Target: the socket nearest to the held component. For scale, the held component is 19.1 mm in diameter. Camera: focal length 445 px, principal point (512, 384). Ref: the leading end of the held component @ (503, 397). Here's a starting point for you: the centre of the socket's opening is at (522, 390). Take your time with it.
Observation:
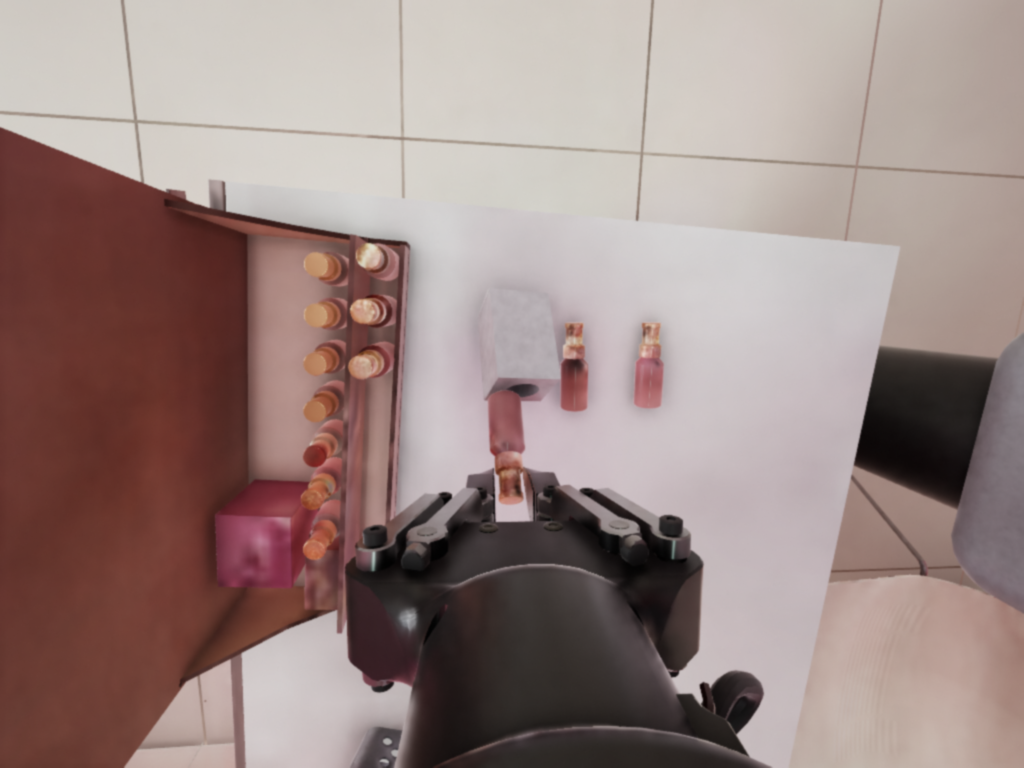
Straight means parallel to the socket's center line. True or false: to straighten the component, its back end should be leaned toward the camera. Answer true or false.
false

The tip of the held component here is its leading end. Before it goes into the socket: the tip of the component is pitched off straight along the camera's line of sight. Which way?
Away from the lens

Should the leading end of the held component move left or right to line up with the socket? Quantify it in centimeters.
Right, 1.06 cm

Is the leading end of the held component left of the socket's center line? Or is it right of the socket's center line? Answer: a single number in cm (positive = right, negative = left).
-1.06

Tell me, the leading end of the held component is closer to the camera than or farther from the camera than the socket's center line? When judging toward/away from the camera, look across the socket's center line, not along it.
Closer

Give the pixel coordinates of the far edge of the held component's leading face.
(505, 406)

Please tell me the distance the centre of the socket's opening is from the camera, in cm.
25.6 cm

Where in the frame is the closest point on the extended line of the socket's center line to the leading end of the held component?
(522, 397)

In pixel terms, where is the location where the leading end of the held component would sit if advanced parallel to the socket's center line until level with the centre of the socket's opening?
(503, 390)
